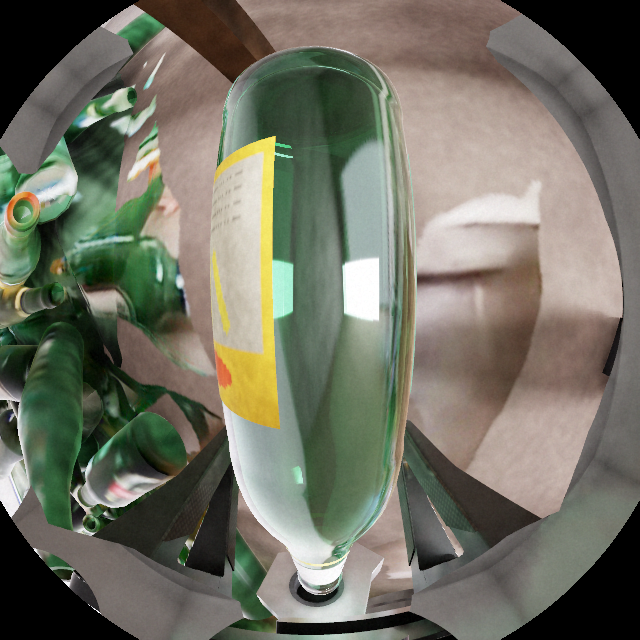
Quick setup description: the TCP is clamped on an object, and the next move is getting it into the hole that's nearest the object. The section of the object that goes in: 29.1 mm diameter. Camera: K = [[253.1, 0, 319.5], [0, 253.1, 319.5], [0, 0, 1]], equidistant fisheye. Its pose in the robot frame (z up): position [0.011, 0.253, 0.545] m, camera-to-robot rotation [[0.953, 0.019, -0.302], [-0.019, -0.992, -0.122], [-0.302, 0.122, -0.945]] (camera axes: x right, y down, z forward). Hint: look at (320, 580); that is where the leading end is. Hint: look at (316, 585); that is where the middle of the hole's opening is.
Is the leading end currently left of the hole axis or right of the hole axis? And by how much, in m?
right, 0.003 m

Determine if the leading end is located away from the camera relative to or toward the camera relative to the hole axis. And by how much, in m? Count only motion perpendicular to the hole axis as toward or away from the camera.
away, 0.004 m

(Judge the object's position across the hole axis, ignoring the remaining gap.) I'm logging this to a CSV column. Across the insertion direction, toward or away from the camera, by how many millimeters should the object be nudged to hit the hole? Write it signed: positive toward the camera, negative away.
4

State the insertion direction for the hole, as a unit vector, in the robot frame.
[-0.01, -1.00, 0.00]

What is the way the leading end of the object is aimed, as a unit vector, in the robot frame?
[-0.01, -1.00, -0.01]

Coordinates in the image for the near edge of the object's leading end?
(321, 595)

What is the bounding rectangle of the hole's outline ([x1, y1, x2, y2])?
[294, 568, 339, 602]

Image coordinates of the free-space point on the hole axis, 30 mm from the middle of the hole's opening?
(315, 569)

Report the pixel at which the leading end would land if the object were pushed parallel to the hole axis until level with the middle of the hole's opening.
(320, 581)
